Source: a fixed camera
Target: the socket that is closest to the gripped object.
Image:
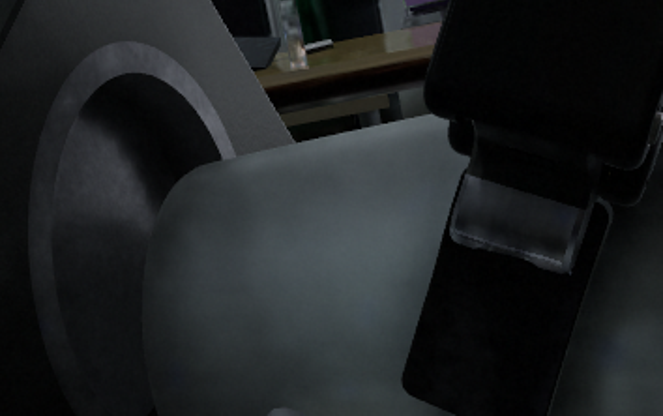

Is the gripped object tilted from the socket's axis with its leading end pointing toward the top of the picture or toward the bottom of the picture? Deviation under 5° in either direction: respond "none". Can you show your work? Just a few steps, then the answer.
Leading end at [224, 328]
50 mm back along its center line: [452, 314]
If it were straight, that would be at [451, 319]
The difference has a component of 4.6 px toward the top of the picture
At about 5.26 px/mm, that's 4.6 / 5.26 = 0.9 mm
Its rear end leans asin(0.9 / 50) = 1° that way, so its leading end points toward the bottom of the picture
Answer: none

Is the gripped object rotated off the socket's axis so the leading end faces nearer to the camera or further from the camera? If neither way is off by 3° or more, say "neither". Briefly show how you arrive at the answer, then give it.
If it were straight, the gripped object would be seen about 62° from end-on
It's seen about 63° from end-on
Its rear end leans 63 - 62 = 1° further from the camera, so its leading end points nearer to the camera
Answer: neither

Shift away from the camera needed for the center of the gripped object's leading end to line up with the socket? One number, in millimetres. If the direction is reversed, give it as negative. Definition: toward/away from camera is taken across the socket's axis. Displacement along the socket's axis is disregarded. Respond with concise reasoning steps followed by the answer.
Leading end at [224, 328], socket at [162, 250]
Gap along the axis ≈ 3.4 mm
Pushed straight in, it lands at [210, 328]
Its miss has a component of 43.9 px further from the camera
Scale that way ≈ 2.37 px/mm
Offset = 43.9 / 2.37 = 18.5 mm
Answer: -18.5
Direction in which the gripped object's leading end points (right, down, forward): [-0.87, 0.15, 0.47]
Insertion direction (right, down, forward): [-0.86, 0.13, 0.49]
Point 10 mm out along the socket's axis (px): [204, 247]
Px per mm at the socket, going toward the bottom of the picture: 4.9
